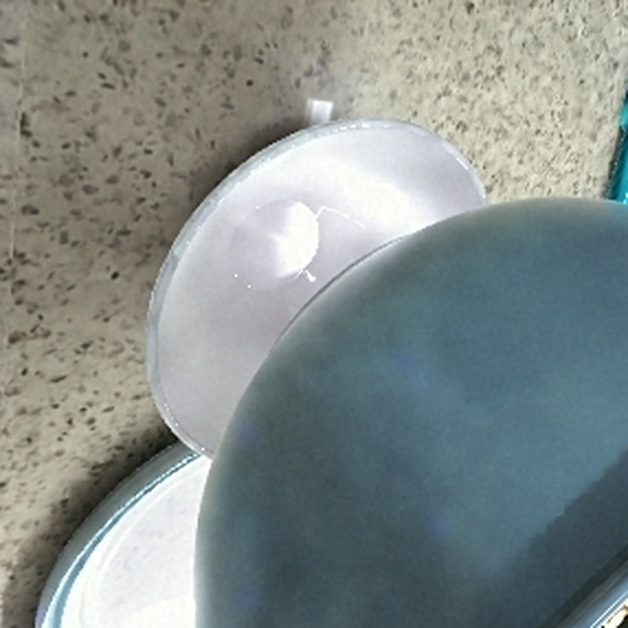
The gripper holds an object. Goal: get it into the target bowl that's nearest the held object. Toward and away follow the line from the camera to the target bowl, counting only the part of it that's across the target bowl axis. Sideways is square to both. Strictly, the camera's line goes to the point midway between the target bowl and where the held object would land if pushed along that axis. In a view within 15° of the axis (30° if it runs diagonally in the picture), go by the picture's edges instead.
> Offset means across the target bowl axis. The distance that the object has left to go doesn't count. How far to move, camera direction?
5.0 mm away from the camera.
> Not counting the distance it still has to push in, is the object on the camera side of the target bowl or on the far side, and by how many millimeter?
On the camera side, 5.0 mm.
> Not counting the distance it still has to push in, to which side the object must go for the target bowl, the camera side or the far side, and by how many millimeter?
To the far side, 5.0 mm.
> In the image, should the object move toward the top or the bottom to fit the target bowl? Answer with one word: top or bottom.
bottom
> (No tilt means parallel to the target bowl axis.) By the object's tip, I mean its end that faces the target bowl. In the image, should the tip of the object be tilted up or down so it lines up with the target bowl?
down
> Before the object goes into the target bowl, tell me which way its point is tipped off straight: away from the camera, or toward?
Toward
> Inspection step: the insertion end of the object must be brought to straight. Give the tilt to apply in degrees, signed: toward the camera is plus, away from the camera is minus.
-17.1°
